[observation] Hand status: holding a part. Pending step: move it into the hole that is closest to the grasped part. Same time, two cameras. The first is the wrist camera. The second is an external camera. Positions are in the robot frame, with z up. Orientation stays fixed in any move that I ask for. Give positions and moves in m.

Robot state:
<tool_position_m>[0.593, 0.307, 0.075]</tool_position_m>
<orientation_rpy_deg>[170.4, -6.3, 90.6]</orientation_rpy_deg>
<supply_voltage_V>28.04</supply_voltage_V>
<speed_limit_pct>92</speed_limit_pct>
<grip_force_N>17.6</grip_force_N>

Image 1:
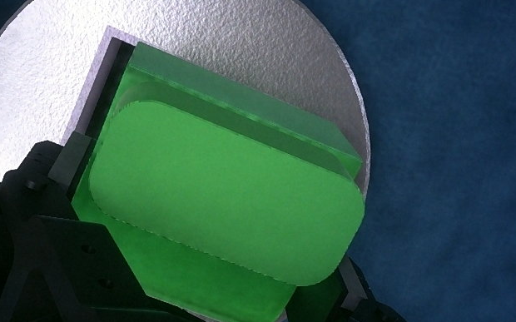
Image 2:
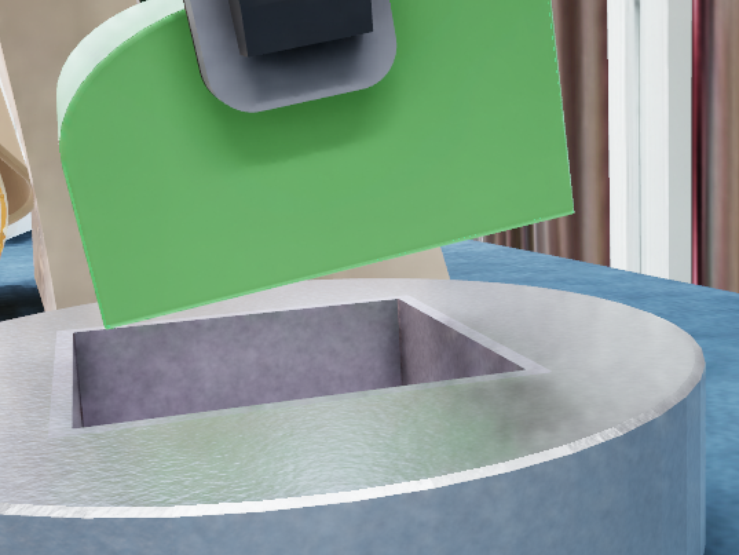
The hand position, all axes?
[0.593, 0.307, 0.075]
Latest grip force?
17.6 N
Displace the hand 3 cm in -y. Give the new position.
[0.593, 0.277, 0.075]
